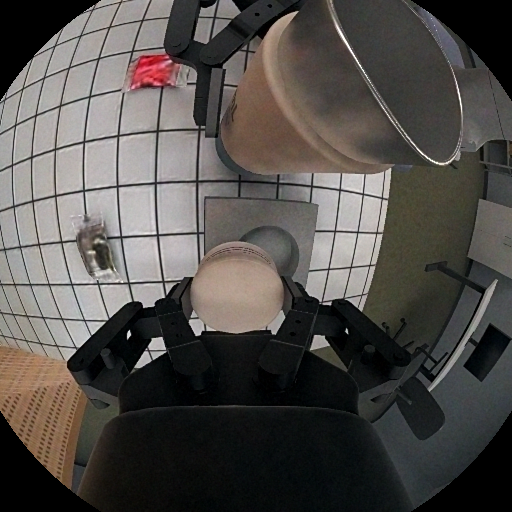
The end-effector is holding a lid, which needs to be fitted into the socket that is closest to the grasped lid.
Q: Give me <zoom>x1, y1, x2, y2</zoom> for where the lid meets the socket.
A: <zoom>80, 80, 340, 340</zoom>
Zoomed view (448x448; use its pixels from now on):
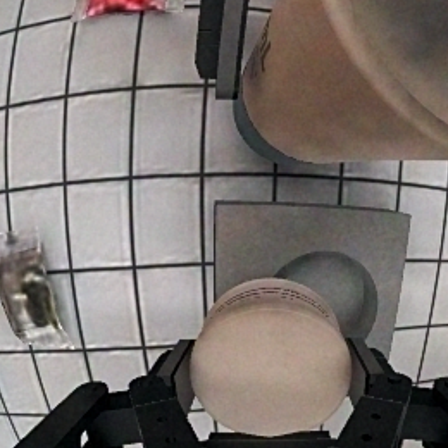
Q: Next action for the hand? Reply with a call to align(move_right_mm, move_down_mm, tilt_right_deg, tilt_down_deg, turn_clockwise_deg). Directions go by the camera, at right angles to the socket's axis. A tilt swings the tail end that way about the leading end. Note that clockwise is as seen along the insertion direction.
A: align(30.3, -5.1, 11, 0, 0)
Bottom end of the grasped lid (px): (270, 344)
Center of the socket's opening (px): (321, 313)
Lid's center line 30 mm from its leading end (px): (270, 381)
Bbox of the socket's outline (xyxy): [257, 250, 377, 368]
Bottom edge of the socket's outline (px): (319, 368)
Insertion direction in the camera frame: [-0.27, -0.34, 0.90]
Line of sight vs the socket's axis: 29 degrees
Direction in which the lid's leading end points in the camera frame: [-0.08, -0.36, 0.93]
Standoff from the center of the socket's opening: 18.0 mm
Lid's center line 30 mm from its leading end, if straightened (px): (285, 379)
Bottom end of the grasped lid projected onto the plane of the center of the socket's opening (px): (264, 329)
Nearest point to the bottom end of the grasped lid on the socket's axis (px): (333, 327)
